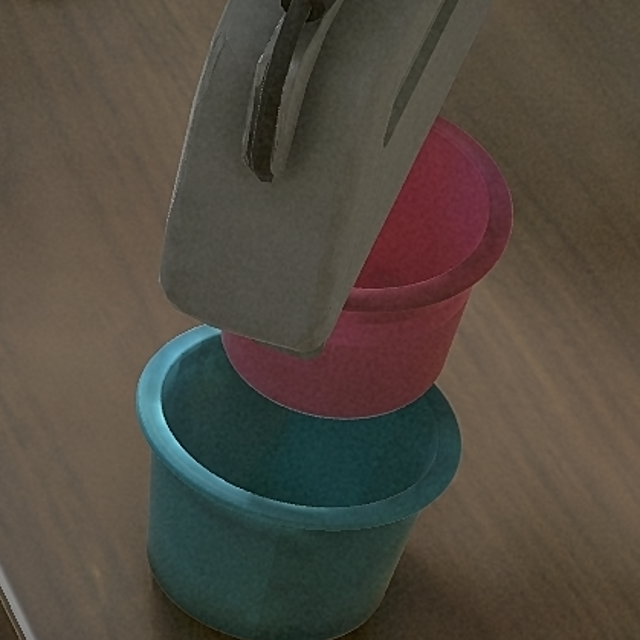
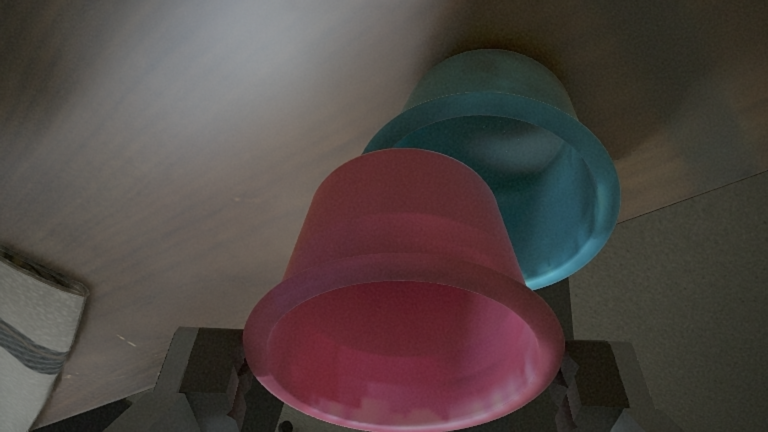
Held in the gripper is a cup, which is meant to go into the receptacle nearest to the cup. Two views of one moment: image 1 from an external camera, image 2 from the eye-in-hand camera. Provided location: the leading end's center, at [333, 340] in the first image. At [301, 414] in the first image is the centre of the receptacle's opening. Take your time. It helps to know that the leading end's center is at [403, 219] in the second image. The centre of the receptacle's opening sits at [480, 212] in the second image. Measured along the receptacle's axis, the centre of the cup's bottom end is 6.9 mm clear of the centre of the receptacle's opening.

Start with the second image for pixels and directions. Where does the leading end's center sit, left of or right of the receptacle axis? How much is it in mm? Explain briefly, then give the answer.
Leading end at [403, 219], receptacle at [480, 212]
Gap along the axis ≈ 6.9 mm
Pushed straight in, it lands at [407, 203]
Its miss has a component of 73.5 px left
Scale that way ≈ 3.49 px/mm
Offset = 73.5 / 3.49 = 21.1 mm
Answer: Left, 21.1 mm

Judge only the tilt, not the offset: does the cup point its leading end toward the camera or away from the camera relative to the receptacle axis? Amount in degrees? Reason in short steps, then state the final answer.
If it were straight, the cup would be seen about 44° from end-on
It's seen about 45° from end-on
Its tail end leans 45 - 44 = 1° away from the camera, so its leading end points toward the camera
Answer: Toward, 1 degree

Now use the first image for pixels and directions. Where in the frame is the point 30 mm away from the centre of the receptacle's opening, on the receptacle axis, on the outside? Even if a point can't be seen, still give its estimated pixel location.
[325, 310]

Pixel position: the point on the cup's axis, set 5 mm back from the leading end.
[335, 324]

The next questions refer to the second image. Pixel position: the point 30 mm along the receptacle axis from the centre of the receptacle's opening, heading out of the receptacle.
[474, 293]

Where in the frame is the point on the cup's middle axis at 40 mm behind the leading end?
[402, 342]

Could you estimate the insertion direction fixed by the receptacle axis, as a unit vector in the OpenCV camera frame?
[0.17, -0.67, 0.72]

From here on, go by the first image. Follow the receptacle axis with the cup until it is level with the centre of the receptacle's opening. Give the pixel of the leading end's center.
[327, 363]
